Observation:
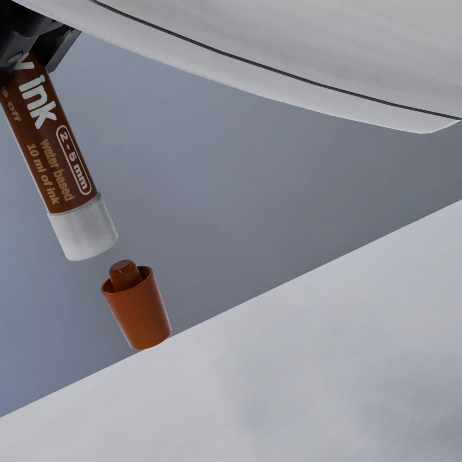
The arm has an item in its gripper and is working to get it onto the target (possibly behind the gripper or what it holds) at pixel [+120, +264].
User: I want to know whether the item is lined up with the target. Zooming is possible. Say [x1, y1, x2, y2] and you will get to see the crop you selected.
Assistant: [50, 150, 230, 330]
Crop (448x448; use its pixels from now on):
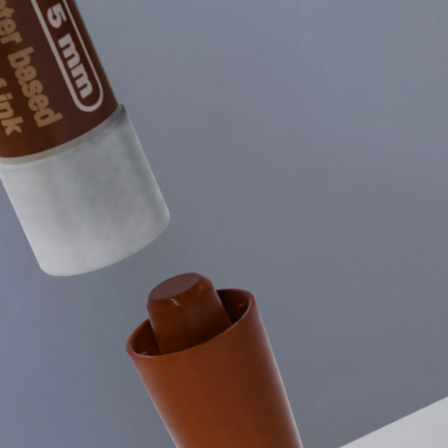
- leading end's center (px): (105, 241)
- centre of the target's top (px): (174, 285)
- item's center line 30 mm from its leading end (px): (15, 34)
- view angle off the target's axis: 69 deg
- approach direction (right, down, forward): [0.32, 0.87, 0.36]
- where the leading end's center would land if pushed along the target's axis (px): (129, 297)
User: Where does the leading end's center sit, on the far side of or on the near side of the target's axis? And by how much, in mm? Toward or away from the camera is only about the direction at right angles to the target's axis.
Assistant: far side, 2.5 mm
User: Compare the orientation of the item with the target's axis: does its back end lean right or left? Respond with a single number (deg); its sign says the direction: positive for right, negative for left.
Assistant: 0
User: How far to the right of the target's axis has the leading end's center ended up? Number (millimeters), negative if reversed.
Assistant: -5.9
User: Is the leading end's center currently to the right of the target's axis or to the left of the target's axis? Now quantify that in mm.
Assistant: left, 5.9 mm
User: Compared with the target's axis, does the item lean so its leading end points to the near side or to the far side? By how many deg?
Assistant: far side, 1 deg
